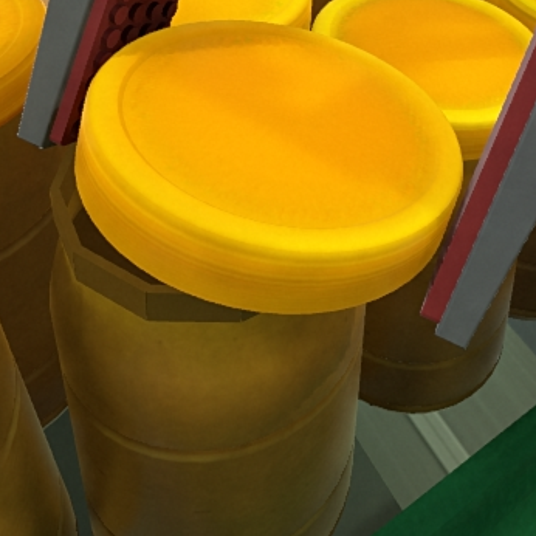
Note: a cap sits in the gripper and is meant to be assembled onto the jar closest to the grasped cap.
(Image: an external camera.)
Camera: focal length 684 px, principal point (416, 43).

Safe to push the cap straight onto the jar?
No. Swing the cap's upper end 8° left and 5° closer to the camera, pivoting on its bottom. Move the cap 9.6 mm left and 8.0 mm farther from the camera. Then guide it straight on.
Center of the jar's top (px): (217, 168)
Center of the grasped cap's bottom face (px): (276, 162)
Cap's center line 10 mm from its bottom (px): (289, 113)
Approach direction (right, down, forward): [-0.18, 0.82, 0.55]
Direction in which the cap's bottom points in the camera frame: [-0.31, 0.85, 0.44]
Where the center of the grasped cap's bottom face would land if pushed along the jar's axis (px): (272, 203)
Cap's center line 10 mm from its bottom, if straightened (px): (280, 115)
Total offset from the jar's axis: 12.5 mm
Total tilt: 10°
